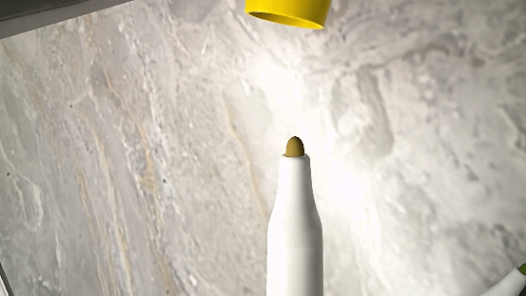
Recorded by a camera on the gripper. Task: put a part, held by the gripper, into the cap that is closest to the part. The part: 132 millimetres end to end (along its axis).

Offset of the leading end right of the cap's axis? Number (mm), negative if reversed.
+4
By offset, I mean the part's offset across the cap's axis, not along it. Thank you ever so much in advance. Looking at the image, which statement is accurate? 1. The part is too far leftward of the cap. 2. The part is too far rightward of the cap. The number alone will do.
2
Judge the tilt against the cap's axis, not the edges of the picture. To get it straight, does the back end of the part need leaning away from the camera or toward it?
Toward the camera
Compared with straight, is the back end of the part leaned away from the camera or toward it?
Away from the camera
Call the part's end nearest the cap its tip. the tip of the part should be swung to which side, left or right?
right
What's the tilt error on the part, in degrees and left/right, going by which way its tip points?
11° left
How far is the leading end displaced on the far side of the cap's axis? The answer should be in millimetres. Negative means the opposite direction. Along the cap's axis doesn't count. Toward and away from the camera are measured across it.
0
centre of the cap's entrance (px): [284, 20]
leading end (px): [295, 136]
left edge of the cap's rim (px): [249, 13]
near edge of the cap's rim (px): [284, 15]
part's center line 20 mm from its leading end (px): [295, 271]
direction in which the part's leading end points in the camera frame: [-0.01, -0.97, -0.24]
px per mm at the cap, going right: 7.5
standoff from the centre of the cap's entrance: 15 mm
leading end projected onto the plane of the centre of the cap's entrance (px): [316, 26]
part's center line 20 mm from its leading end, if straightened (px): [267, 273]
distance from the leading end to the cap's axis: 4 mm
